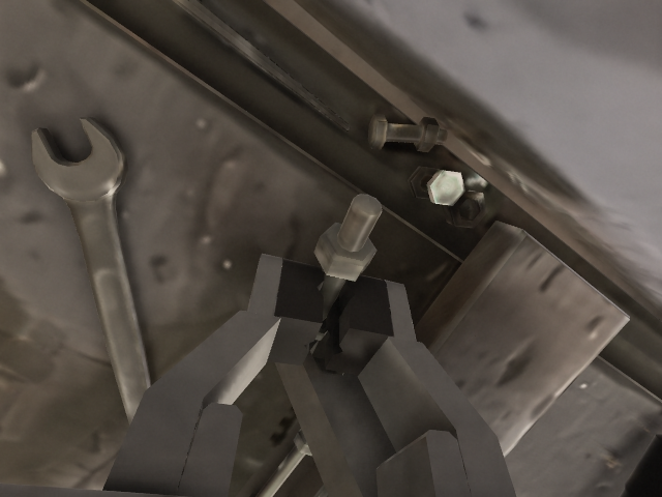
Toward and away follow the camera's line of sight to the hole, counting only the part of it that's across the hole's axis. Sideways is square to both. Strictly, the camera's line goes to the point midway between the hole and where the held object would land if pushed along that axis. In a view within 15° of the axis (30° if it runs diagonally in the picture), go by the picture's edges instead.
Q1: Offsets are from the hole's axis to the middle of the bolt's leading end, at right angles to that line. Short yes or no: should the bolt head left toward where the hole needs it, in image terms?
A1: No
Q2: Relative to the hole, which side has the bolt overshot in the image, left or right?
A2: Left
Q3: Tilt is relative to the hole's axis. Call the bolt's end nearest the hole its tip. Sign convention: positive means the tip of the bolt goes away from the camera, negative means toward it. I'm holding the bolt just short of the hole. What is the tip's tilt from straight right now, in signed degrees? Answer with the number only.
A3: 3
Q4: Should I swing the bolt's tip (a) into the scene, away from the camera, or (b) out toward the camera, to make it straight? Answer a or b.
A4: b
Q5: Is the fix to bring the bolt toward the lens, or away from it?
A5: Toward the lens, 1 mm.
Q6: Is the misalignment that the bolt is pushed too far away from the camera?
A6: Yes
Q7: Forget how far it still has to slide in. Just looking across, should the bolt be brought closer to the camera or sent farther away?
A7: closer
